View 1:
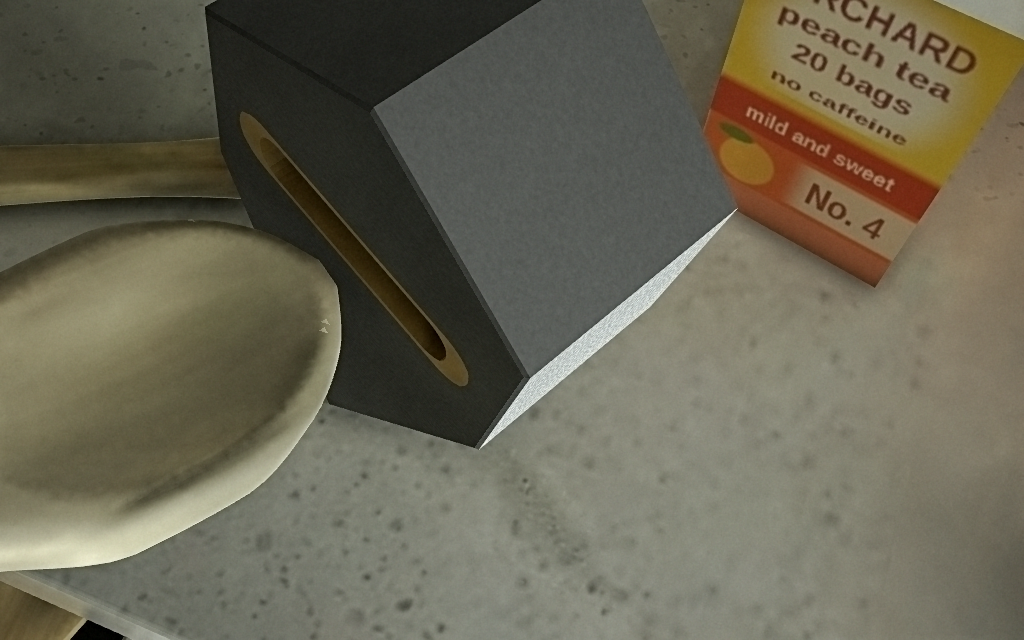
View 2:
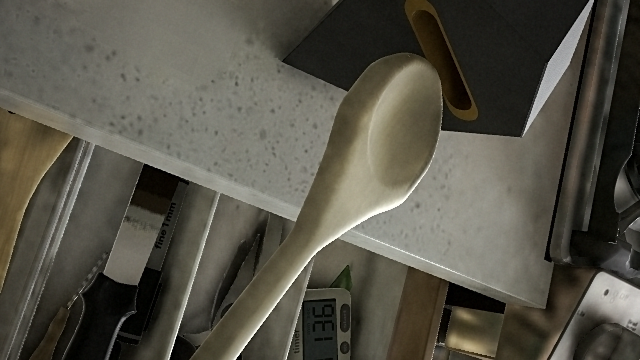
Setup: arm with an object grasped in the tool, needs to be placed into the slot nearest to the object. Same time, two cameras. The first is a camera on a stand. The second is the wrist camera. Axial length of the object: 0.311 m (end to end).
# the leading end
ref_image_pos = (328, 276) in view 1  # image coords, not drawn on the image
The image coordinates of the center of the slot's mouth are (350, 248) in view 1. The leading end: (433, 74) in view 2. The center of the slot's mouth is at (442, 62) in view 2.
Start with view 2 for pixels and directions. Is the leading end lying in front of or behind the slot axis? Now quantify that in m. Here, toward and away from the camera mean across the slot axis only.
behind, 0.0022 m
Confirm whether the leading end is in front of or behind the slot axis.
behind
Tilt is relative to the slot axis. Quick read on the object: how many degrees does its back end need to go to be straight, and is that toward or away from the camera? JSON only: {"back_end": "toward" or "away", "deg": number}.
{"back_end": "away", "deg": 9}
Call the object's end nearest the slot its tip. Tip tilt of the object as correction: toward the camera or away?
As correction, the tip should be tilted 9° toward the camera.
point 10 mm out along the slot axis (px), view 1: (308, 278)
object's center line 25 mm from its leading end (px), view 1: (208, 338)
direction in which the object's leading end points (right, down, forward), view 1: [0.76, -0.45, 0.47]
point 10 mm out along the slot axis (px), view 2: (431, 77)
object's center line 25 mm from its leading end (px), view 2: (407, 108)
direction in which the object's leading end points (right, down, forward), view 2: [0.52, -0.65, 0.56]
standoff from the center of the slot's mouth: 0.0065 m
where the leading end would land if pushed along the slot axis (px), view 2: (440, 65)
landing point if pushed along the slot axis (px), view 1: (355, 257)
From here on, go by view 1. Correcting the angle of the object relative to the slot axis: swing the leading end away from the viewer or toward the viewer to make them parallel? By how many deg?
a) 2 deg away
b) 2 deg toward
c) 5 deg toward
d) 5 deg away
c
